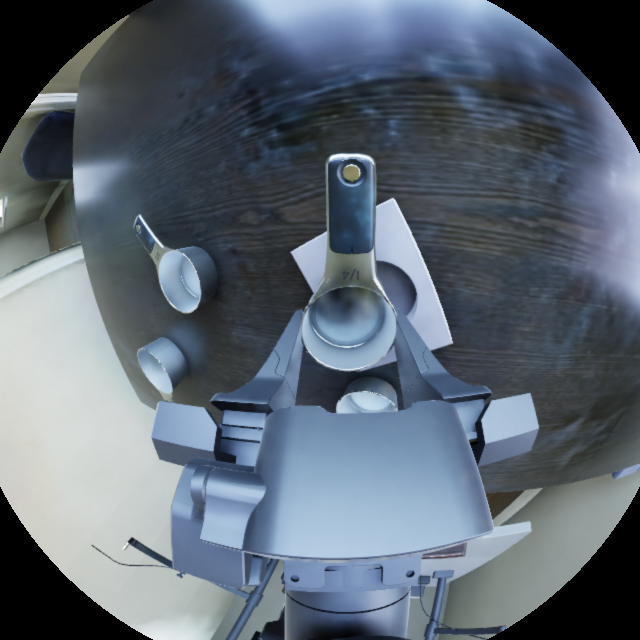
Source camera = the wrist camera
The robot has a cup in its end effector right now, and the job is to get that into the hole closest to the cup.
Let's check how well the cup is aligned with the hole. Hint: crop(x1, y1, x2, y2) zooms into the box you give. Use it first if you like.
crop(270, 200, 500, 430)
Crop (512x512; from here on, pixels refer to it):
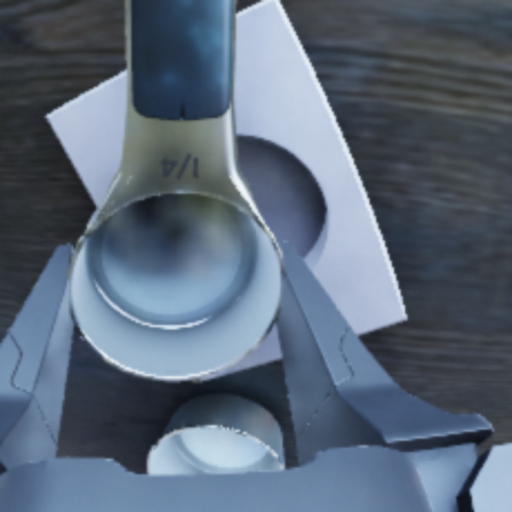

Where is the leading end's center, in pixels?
[171, 253]

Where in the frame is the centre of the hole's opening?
[238, 223]

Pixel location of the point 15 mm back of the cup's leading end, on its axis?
[175, 275]

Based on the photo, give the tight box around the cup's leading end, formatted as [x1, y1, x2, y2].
[84, 168, 257, 326]

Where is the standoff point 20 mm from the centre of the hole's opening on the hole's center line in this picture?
[230, 248]

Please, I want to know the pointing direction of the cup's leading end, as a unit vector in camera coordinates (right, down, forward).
[0.04, -0.45, 0.89]

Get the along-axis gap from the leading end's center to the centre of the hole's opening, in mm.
13.9 mm

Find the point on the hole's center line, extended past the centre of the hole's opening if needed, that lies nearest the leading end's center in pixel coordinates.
[233, 240]

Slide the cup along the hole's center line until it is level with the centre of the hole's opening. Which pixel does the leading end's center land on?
[181, 235]

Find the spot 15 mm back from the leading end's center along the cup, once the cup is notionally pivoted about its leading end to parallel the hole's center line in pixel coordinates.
[160, 274]

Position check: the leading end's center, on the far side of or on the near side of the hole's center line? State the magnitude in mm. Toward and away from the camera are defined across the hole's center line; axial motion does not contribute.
far side, 12.3 mm

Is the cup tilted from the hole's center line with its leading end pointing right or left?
left

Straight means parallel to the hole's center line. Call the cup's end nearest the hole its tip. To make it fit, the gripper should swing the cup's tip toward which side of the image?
Right

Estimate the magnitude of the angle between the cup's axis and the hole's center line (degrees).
16°
